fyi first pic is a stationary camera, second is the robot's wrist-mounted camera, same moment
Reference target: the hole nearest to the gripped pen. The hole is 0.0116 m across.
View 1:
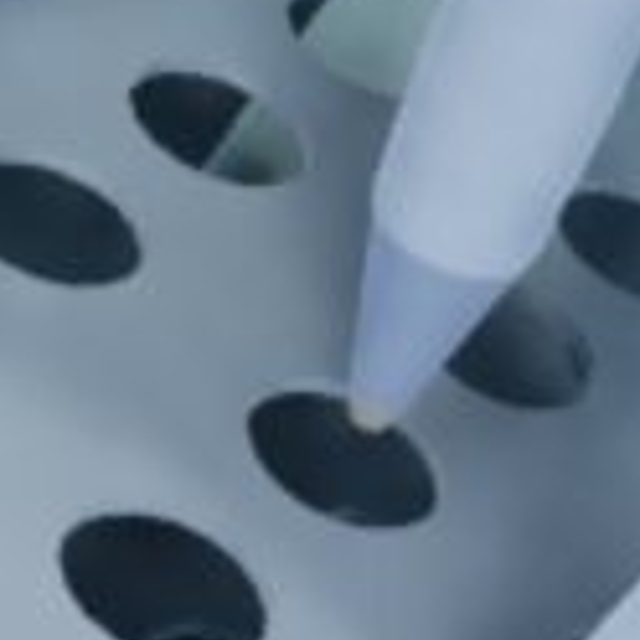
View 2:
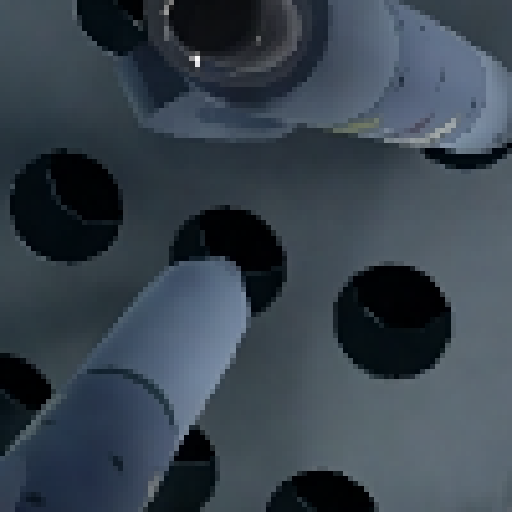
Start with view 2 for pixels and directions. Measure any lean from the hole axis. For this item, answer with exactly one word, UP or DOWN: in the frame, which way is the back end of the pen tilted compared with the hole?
DOWN
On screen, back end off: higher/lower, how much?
Lower, 2°
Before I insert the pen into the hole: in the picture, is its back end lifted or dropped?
Dropped
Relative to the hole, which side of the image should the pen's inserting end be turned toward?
Left
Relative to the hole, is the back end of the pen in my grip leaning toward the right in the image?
No
